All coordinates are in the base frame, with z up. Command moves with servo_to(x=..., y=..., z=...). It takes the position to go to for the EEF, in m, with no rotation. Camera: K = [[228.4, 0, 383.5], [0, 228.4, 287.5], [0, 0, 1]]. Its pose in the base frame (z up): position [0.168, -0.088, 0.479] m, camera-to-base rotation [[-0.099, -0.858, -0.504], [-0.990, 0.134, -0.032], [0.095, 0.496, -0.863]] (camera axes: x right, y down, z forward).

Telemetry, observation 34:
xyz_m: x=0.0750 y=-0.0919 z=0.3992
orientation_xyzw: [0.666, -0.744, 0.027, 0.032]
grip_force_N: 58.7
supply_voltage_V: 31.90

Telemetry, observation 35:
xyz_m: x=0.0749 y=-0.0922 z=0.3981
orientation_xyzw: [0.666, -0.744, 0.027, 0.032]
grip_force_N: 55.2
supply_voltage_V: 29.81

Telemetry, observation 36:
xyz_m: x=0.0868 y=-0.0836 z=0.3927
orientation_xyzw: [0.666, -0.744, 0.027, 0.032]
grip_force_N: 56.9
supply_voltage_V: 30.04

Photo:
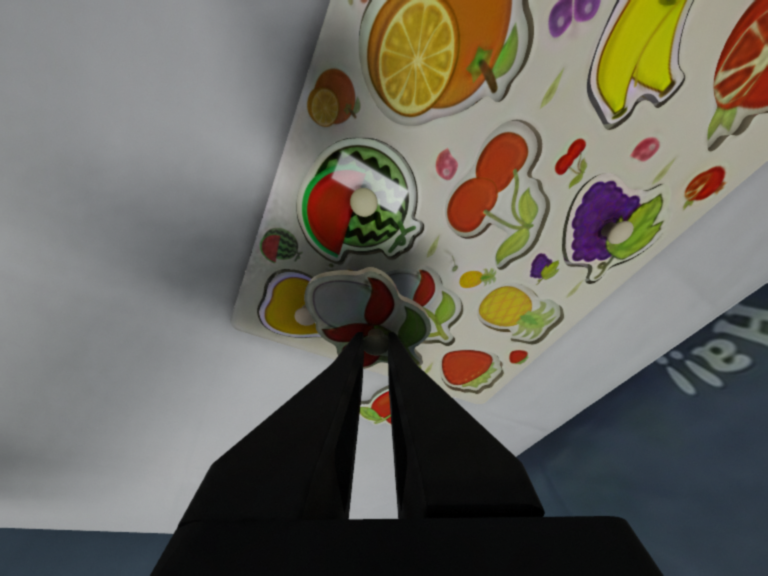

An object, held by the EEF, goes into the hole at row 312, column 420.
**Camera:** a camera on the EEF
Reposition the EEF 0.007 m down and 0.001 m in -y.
servo_to(x=0.0868, y=-0.0846, z=0.3857)
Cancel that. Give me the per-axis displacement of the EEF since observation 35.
x=0.0119 y=0.0086 z=-0.0054
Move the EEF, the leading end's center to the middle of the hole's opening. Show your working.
Now at x=0.0868 y=-0.0836 z=0.3927
Move by x=-0.0201 y=-0.0308 z=-0.0300
x: 0.0868 - 0.0201 = 0.0667
y: -0.0836 - 0.0308 = -0.1144
z: 0.3927 - 0.0300 = 0.3627
=> servo_to(x=0.0667, y=-0.1144, z=0.3627)
